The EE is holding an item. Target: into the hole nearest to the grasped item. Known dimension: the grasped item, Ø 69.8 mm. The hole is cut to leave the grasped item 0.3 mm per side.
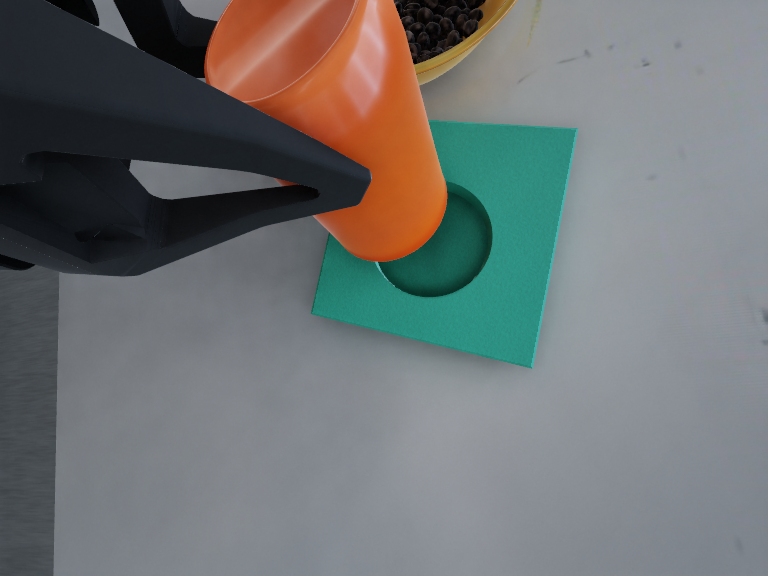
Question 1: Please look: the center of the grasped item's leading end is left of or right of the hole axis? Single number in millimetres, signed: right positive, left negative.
-19.5

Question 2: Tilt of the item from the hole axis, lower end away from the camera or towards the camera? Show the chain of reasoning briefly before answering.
Lower end at (385, 204)
50 mm back along its center line: (345, 138)
If it were straight, that would be at (361, 148)
The difference has a component of 16.0 px away from the camera
At about 2.42 px/mm, that's 16.0 / 2.42 = 6.6 mm
Its rear end leans asin(6.6 / 50) = 8° that way, so its lower end points towards the camera
=> towards

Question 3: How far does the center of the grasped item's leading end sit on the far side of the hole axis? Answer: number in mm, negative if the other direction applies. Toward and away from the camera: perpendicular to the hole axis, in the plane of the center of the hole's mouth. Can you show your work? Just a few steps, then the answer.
Lower end at (385, 204), hole at (428, 237)
Gap along the axis ≈ 8.0 mm
Pushed straight in, it lands at (387, 209)
Its miss has a component of 38.4 px away from the camera
Scale that way ≈ 1.6 px/mm
Offset = 38.4 / 1.6 = 24.0 mm
=> 24.0

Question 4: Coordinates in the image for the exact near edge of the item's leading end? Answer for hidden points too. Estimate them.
(397, 259)

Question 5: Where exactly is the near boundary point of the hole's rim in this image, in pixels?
(444, 295)

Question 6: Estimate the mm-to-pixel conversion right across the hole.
1.7
